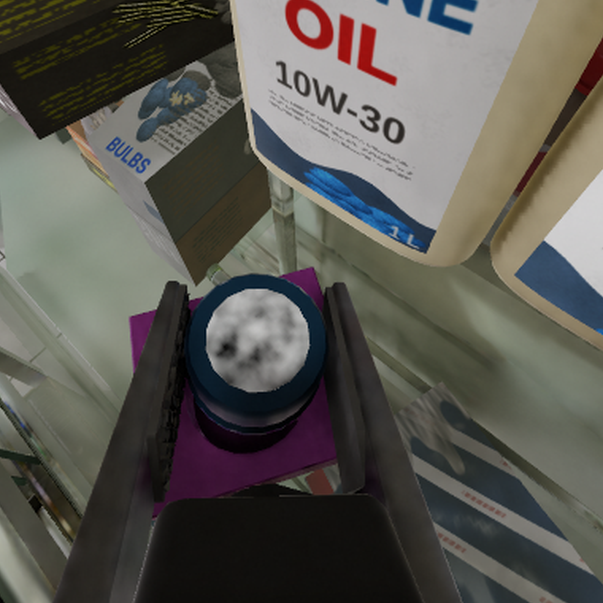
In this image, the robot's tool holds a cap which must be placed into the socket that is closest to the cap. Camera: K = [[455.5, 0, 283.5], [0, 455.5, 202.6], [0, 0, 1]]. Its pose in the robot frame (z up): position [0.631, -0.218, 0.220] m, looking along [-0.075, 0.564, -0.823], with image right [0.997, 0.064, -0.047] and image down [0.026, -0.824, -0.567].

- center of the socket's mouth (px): [246, 383]
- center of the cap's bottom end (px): [254, 361]
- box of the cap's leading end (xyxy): [186, 297, 321, 435]
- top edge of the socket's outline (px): [249, 322]
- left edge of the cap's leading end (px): [187, 359]
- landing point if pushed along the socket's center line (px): [261, 379]
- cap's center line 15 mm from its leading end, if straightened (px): [249, 346]
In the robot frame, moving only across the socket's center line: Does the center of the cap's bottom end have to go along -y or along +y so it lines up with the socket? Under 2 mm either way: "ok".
ok
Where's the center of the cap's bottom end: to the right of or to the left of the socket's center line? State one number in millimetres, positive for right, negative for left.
+5.3
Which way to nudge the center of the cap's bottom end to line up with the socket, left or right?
left
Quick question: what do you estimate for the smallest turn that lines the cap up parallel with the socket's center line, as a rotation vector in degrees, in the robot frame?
[-1, -8, 0]
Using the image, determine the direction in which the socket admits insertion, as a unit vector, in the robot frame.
[0.00, 0.00, -1.00]
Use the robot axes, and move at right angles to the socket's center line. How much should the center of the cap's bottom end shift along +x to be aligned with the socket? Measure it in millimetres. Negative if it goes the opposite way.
-5.2
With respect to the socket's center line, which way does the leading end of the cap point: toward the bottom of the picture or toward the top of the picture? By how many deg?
1° up
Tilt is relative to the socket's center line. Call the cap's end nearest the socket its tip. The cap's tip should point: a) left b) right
b
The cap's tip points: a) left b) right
a
